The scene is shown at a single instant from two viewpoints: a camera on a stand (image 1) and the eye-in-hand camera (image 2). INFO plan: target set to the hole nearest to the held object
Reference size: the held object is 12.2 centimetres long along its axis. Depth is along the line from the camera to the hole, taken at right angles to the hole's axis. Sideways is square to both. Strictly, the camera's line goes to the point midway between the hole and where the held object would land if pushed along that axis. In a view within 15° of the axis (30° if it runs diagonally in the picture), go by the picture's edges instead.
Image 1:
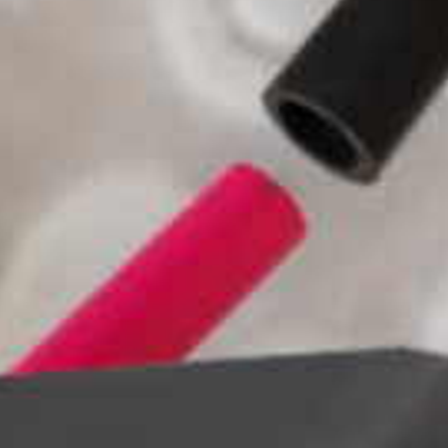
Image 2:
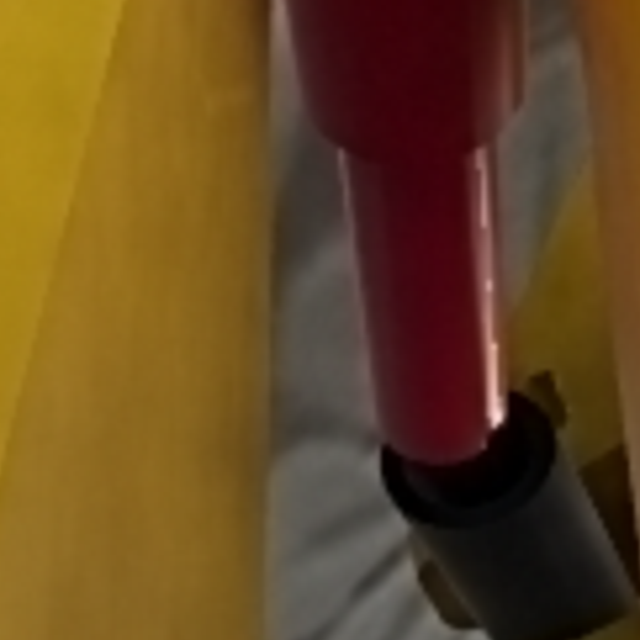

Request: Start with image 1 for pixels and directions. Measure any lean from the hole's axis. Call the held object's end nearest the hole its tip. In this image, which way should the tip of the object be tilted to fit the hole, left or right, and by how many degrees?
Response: Left, 7.6 degrees

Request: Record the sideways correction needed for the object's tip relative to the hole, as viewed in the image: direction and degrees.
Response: Left, 7.6°

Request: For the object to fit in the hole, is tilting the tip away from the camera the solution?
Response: No

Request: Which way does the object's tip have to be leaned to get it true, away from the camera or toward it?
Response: Toward

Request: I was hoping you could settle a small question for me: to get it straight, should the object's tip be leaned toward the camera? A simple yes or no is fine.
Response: Yes
